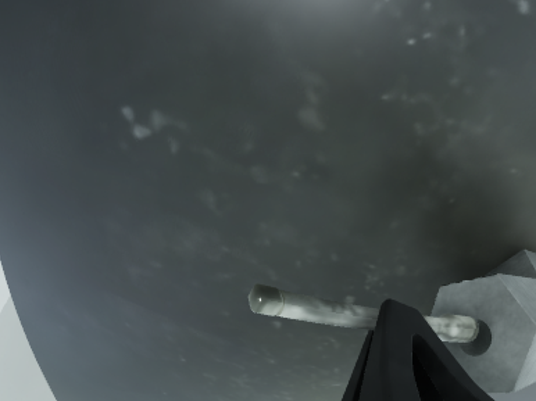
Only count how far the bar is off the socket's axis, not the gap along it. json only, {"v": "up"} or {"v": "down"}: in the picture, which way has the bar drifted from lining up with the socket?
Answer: {"v": "up"}

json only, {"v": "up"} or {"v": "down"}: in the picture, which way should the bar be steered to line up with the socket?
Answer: {"v": "down"}

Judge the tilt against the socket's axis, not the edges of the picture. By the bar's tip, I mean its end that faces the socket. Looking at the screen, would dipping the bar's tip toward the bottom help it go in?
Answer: No

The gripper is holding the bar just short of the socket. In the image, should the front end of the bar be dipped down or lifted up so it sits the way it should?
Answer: up

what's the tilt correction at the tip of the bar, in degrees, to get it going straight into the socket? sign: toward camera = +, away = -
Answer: -3°

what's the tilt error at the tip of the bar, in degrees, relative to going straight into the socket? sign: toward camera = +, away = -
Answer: +3°
